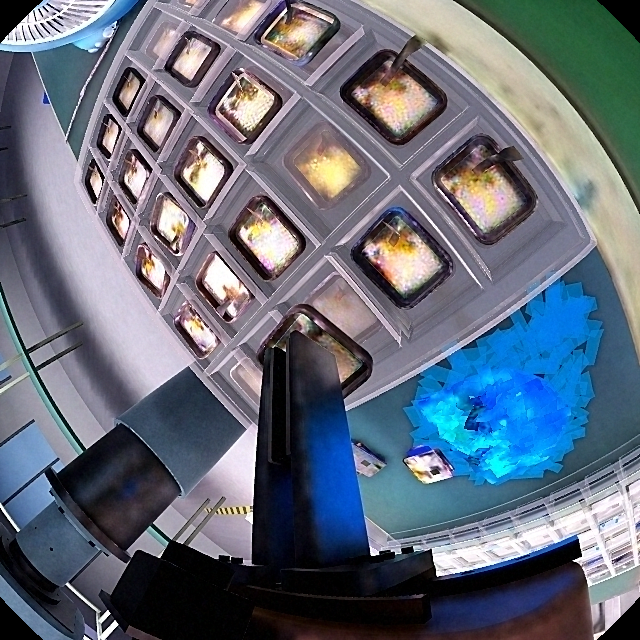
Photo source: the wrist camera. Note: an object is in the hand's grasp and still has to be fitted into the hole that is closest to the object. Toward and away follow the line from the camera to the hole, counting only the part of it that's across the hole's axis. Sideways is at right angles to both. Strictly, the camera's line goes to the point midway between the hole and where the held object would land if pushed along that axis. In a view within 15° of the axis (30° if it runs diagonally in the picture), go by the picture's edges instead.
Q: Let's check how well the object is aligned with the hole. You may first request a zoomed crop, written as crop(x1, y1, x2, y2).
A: crop(200, 200, 470, 470)
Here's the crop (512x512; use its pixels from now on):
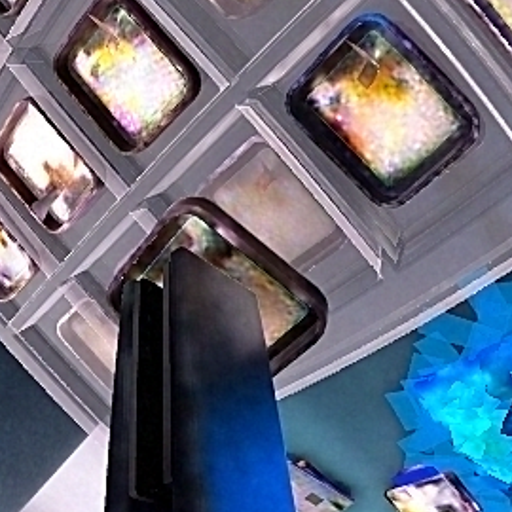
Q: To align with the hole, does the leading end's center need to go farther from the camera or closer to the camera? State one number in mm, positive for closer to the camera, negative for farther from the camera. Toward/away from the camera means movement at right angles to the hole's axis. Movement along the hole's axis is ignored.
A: -4.0
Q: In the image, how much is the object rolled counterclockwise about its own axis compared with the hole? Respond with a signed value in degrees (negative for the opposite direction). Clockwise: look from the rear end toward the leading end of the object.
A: 7
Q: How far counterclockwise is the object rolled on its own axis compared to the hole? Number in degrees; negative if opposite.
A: 7
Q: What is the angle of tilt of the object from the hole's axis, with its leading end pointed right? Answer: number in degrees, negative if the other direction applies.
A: -8
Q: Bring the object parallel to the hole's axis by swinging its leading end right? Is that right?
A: Yes
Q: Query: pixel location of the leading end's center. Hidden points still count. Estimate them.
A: (219, 293)
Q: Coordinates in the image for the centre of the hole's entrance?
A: (252, 238)
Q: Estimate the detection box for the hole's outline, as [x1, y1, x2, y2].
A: [136, 103, 384, 351]
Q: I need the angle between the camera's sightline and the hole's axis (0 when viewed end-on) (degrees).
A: 33 deg
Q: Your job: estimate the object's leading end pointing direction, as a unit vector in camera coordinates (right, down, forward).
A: [0.24, -0.42, 0.87]
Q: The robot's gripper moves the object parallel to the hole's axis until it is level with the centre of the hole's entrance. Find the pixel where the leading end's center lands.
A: (267, 237)
